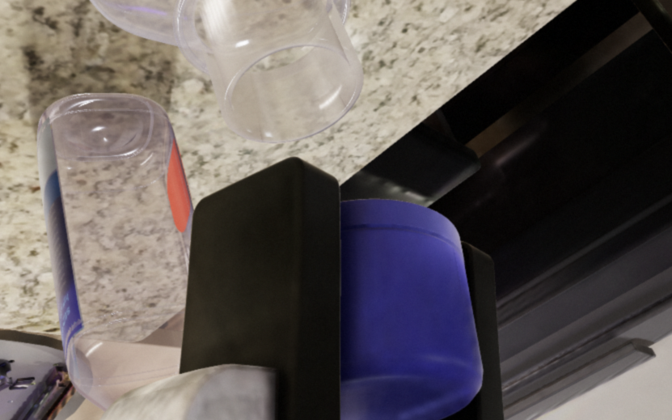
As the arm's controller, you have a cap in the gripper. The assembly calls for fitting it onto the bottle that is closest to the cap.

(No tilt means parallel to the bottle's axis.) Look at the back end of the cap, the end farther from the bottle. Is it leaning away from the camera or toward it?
Toward it

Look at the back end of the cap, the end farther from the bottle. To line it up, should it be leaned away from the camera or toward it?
Away

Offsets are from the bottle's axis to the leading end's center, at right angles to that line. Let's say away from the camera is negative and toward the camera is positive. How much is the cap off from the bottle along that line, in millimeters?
+1.5 mm

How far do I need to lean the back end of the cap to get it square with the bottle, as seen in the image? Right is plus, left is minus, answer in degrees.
12°

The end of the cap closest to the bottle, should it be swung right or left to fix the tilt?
It should be swung left.
